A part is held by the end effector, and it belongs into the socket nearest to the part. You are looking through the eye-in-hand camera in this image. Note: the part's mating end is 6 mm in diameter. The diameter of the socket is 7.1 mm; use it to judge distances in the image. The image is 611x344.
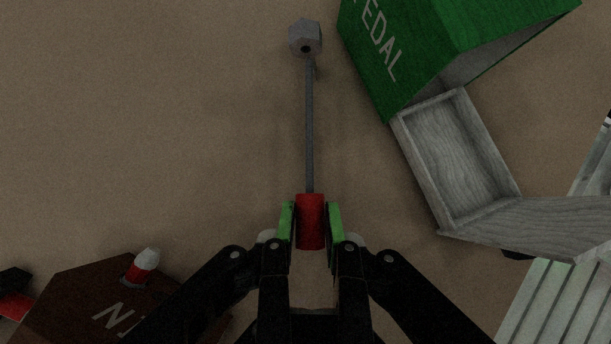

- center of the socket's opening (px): (305, 49)
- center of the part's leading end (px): (308, 57)
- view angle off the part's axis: 54°
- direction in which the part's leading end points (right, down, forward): [0.00, -0.99, 0.15]
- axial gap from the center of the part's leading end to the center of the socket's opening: 3 mm
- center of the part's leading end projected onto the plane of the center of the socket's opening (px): (308, 53)
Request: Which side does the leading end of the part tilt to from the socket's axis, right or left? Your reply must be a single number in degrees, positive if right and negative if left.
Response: 0
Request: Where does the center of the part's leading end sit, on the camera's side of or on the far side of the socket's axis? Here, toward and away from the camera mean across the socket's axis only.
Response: far side
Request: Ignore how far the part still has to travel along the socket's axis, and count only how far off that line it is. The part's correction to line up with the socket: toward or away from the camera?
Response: Toward
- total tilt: 1°
